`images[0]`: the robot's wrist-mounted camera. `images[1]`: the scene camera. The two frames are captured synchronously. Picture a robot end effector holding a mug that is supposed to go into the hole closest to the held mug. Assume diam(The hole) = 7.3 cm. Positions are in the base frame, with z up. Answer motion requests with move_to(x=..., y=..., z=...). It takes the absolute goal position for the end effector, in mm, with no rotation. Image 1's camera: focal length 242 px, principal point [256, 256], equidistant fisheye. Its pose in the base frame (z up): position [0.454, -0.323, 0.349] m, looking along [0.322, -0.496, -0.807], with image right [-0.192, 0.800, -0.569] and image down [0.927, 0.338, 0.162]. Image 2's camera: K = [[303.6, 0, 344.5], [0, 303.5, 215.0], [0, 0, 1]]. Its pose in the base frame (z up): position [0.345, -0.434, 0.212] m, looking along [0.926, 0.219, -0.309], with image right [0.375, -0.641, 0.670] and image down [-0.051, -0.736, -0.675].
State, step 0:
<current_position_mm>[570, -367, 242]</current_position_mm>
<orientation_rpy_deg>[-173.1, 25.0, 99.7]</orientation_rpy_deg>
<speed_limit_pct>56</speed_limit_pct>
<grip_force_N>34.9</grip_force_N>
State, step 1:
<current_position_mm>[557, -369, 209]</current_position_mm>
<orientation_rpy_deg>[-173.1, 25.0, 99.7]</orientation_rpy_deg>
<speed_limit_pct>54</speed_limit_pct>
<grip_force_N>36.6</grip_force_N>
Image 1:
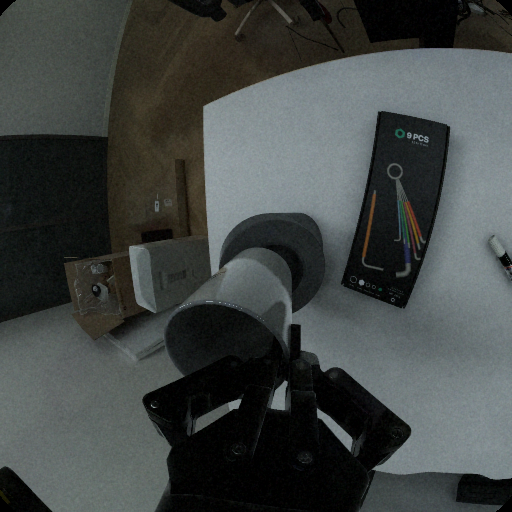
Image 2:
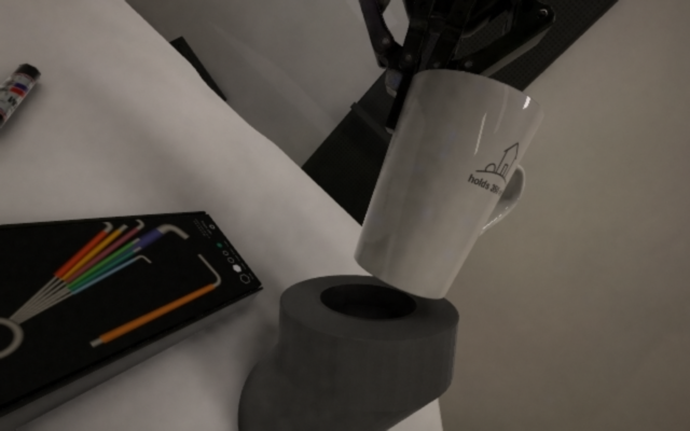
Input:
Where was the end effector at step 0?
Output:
[570, -367, 242]

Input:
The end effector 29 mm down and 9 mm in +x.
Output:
move_to(x=566, y=-369, z=180)
